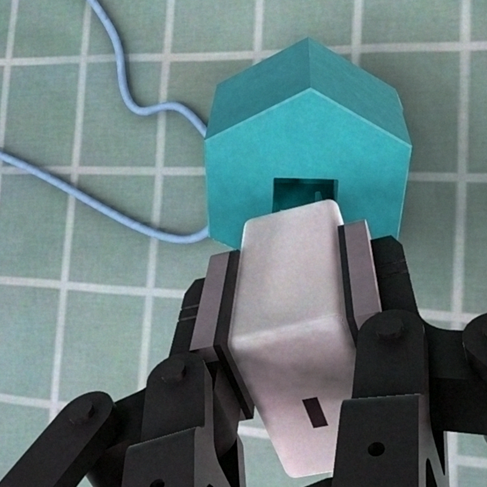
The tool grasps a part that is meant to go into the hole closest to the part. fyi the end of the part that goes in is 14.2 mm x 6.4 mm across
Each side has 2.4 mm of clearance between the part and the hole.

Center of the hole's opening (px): (305, 194)
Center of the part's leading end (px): (299, 205)
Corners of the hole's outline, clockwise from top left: (273, 177), (338, 179), (336, 211), (272, 209)
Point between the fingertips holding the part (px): (298, 283)
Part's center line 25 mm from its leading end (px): (298, 254)
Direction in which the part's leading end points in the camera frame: [0.05, -0.52, 0.86]
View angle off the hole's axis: 33°
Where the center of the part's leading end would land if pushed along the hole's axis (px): (298, 196)
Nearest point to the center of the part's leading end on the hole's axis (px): (305, 204)
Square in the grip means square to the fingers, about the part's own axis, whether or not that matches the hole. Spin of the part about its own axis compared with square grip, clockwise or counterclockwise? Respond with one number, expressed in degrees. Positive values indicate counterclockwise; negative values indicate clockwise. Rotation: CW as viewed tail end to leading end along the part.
1
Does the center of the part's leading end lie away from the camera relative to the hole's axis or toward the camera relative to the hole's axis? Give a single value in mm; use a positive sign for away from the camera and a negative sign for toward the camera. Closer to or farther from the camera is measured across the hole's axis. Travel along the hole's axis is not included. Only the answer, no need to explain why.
0.4
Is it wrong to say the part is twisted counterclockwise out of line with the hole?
No
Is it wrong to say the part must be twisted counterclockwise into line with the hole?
Yes
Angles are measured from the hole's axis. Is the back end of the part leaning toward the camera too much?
Yes
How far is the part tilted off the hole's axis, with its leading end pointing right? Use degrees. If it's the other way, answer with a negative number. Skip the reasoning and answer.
1
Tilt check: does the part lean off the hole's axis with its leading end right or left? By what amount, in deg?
Right, 1°
